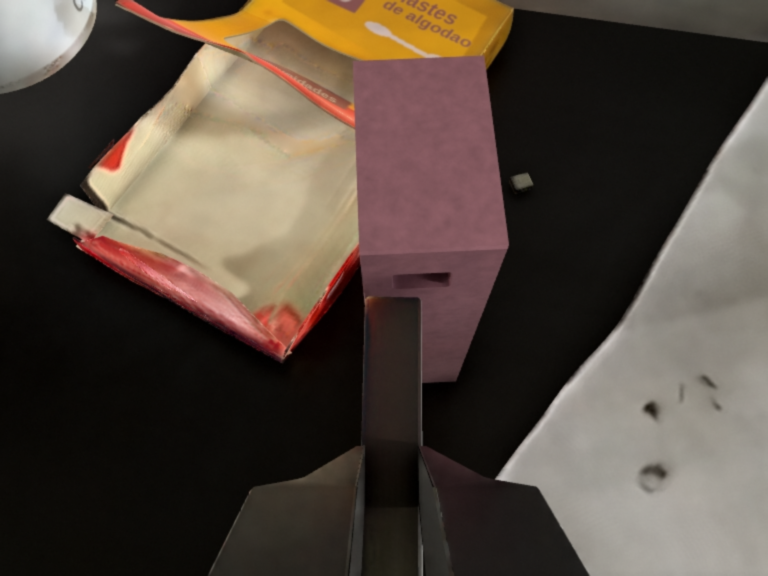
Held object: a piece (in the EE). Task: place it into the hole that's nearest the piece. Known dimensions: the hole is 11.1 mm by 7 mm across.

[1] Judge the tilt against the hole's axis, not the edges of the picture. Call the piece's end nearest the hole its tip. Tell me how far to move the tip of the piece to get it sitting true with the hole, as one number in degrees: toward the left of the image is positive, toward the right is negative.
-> 4°
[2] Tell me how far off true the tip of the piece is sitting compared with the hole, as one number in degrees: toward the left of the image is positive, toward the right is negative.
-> -4°
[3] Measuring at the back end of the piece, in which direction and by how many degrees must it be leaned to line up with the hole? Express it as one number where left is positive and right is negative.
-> -4°
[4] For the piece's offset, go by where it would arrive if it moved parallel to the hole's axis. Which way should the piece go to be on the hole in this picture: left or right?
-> right
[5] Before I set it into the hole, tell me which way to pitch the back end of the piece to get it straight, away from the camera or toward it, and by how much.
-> Toward the camera by 2°
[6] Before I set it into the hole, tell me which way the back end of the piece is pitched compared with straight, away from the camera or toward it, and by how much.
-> Away from the camera by 2°
